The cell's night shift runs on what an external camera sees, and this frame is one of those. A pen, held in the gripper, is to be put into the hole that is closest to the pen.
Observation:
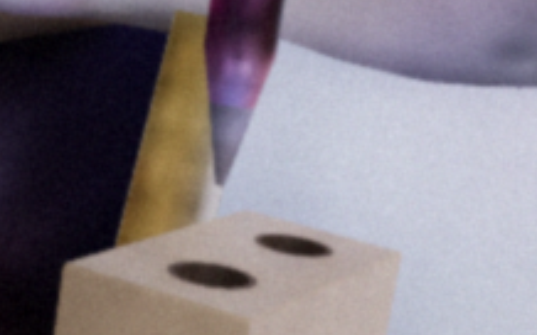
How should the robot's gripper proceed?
Tilt the pen's back end 6° to the near side, pivoting on its leading end. Shift the pen 0.8 mm right and 3.7 mm to the far side. Then guide it straight in.
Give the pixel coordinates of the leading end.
[219, 185]
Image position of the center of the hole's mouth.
[212, 275]
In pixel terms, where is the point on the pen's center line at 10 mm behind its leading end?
[233, 95]
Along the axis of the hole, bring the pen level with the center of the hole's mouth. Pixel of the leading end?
[204, 282]
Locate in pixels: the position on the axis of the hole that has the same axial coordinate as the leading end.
[227, 179]
